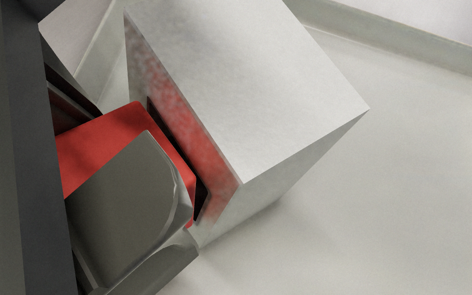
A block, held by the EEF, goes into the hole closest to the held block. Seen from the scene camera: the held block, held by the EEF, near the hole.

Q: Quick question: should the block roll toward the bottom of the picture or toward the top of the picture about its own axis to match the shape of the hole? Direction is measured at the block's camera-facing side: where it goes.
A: Down
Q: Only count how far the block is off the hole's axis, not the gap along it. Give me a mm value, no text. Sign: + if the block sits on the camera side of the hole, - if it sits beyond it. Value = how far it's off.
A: 3.7
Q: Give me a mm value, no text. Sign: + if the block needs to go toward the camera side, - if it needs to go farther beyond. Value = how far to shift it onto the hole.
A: -3.7
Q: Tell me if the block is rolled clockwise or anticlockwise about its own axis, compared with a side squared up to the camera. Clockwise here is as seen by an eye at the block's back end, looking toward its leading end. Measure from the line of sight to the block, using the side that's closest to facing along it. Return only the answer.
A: Anticlockwise
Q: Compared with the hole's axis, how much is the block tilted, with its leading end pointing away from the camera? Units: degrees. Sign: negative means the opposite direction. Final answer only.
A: 1
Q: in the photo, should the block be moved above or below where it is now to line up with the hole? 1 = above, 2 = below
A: 2
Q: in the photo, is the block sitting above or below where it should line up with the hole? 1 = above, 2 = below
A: 1
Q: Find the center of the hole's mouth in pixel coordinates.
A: [174, 166]
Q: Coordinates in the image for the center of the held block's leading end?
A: [168, 165]
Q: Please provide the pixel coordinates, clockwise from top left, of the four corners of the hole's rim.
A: [149, 100], [208, 191], [195, 222], [148, 148]
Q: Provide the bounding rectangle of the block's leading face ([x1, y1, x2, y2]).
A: [137, 96, 198, 225]
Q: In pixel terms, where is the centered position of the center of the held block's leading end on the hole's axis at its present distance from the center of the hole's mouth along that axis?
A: [168, 170]
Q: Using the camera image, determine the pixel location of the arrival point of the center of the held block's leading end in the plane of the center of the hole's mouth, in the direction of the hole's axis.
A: [174, 161]
